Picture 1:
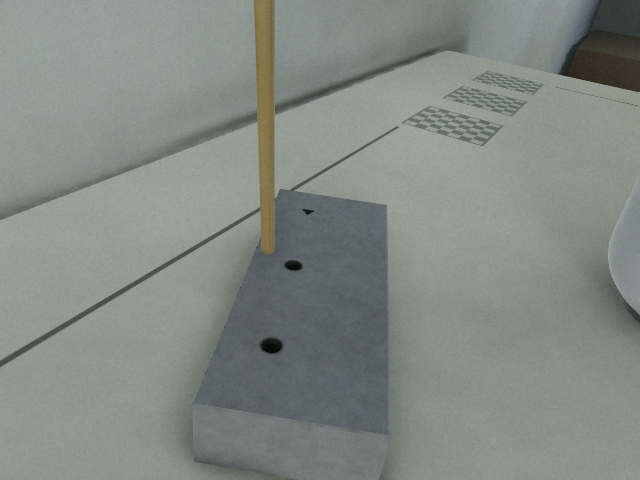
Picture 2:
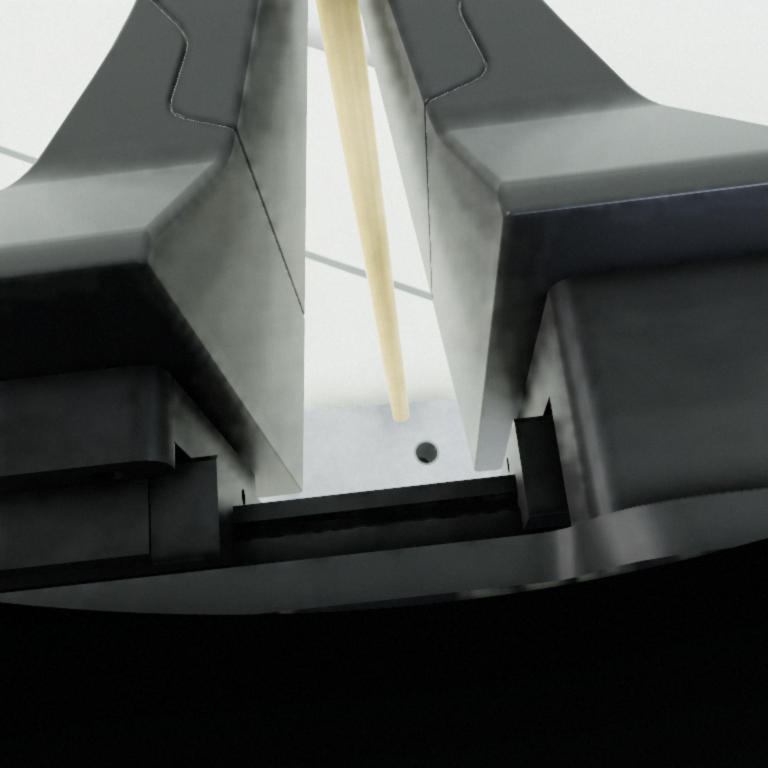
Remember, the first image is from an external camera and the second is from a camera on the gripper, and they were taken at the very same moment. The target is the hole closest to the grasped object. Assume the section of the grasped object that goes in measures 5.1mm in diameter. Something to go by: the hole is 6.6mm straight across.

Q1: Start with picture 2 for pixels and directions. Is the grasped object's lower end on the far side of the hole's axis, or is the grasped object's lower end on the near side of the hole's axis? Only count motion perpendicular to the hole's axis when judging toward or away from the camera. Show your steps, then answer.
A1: Picture 2: bottom at (401,415), hole at (426,452)
Picture 1: bottom at (268,250), hole at (293,265)
Let g be the gap along the axis, d the offset away from picture 2's camera, and s the offset to the right in picture 2
s ≈ -11.0 mm
In picture 2 it looks 7.3 mm out along the axis: 0.3 g + 0.95 d + 0.06 s = 7.3
In picture 1 it looks 4.5 mm out along the axis: 0.82 g + 0.29 d + 0.49 s = 4.5
Solving: g = 10.2 mm, d = 5.1 mm
=> far side

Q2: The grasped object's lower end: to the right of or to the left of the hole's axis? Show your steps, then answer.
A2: Bottom at (401,415), hole at (426,452)
Gap along the axis ≈ 10.4 mm
Pushed straight in, it lands at (397,425)
Its miss has a component of 35.9 px left
Scale that way ≈ 3.26 px/mm
Offset = 35.9 / 3.26 = 11.0 mm
=> left
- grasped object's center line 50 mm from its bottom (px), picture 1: (266,127)
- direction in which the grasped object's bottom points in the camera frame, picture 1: [-0.05, 0.77, 0.64]
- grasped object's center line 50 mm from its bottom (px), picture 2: (390,345)
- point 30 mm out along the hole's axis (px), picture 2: (439,422)
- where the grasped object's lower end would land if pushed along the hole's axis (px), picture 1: (266,273)

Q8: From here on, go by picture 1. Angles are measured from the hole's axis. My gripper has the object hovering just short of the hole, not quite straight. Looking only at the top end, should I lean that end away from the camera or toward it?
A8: Away from the camera.

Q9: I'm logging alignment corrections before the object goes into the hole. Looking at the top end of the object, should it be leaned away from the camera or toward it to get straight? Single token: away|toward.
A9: away

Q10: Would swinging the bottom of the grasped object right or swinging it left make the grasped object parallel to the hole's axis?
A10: left

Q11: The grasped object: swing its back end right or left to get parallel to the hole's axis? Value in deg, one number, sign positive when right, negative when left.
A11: 3

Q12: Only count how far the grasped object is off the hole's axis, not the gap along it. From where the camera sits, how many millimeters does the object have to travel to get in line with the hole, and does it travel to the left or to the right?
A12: 10.1 mm, to the right

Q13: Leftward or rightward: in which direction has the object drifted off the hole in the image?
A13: Leftward
